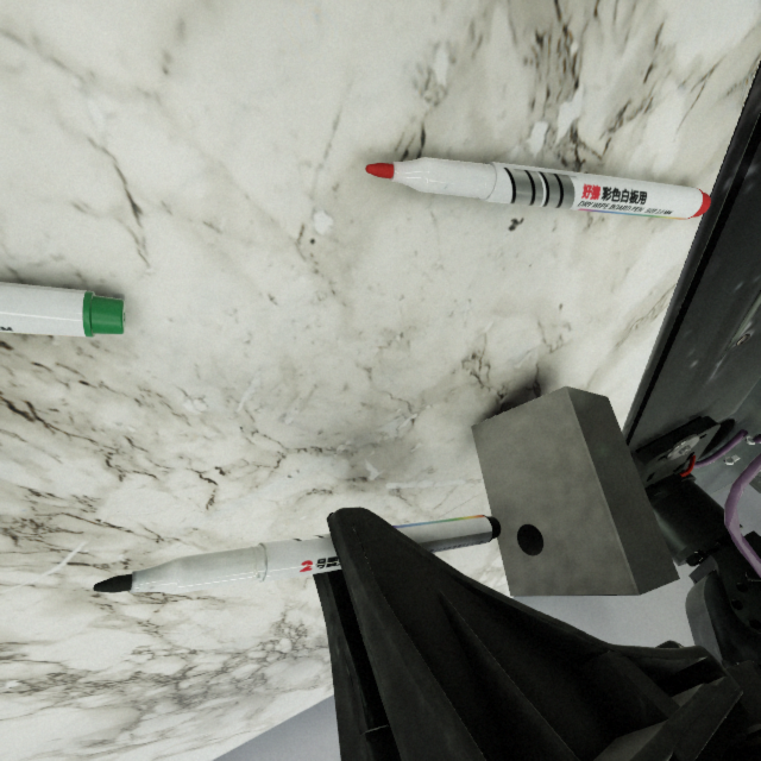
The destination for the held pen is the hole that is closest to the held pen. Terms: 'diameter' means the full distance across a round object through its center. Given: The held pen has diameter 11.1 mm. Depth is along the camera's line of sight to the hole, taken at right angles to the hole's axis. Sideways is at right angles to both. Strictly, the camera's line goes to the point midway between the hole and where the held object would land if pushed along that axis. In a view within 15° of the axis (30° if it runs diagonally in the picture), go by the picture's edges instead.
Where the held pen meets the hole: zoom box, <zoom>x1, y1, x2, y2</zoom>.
<zoom>380, 430, 560, 610</zoom>
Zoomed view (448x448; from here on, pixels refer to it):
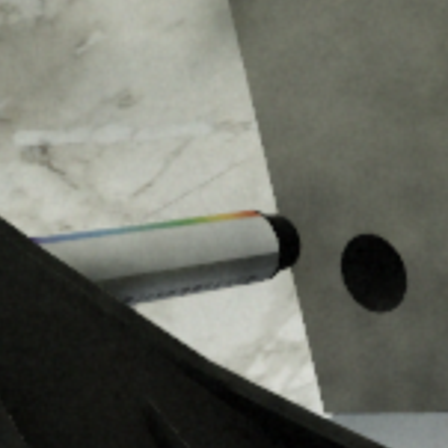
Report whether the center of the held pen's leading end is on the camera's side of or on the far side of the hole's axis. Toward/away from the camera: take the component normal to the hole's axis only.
Far side
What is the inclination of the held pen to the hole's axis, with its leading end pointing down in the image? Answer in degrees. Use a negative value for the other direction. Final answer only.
-1
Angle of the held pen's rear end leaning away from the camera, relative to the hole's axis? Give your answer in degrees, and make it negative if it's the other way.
0
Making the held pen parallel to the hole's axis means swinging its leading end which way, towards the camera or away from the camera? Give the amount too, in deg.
0 deg
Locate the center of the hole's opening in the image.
(372, 272)
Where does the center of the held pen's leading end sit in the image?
(280, 241)
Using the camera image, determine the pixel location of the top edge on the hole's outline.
(362, 233)
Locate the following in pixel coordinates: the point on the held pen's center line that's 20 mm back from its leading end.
(200, 253)
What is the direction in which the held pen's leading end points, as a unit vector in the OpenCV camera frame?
[0.80, 0.13, 0.59]
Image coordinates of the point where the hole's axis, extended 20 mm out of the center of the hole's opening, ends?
(301, 283)
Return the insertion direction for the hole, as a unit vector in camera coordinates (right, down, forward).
[0.80, 0.15, 0.58]
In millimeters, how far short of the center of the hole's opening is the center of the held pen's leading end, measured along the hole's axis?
19 mm
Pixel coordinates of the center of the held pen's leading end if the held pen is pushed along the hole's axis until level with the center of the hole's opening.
(348, 233)
